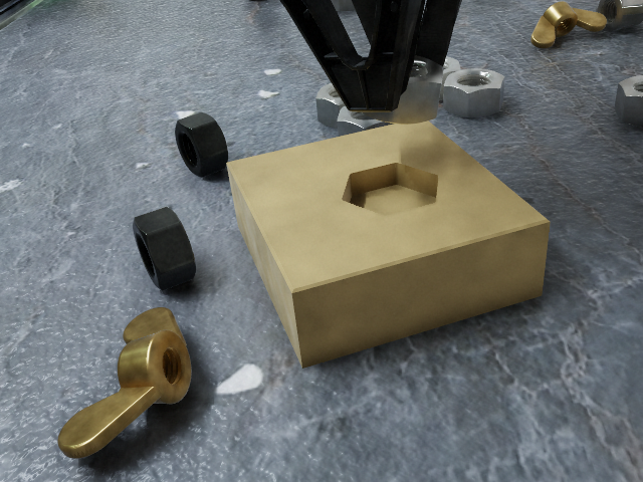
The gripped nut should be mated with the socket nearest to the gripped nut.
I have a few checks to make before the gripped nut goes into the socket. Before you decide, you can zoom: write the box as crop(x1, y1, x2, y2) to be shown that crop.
crop(280, 50, 500, 270)
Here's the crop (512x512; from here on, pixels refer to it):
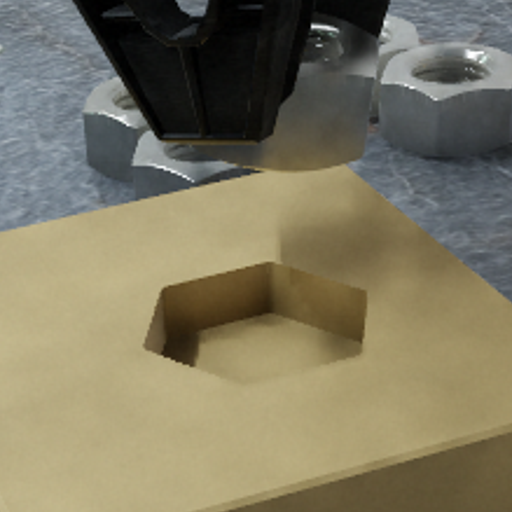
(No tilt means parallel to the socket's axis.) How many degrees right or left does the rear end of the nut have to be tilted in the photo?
8° left.
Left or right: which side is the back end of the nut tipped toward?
Right
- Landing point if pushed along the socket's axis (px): (275,250)
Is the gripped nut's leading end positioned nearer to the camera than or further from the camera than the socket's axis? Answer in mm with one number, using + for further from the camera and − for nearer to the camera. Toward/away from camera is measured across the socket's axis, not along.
18.1
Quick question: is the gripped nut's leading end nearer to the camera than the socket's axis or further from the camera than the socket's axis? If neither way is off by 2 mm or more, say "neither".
Further
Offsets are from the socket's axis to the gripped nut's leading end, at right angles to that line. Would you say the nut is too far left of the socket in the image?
No
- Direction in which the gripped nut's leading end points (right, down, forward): [-0.05, 0.83, 0.55]
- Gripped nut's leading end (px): (272,136)
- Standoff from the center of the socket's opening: 16.3 mm
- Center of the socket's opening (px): (257,319)
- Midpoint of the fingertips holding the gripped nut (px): (260,95)
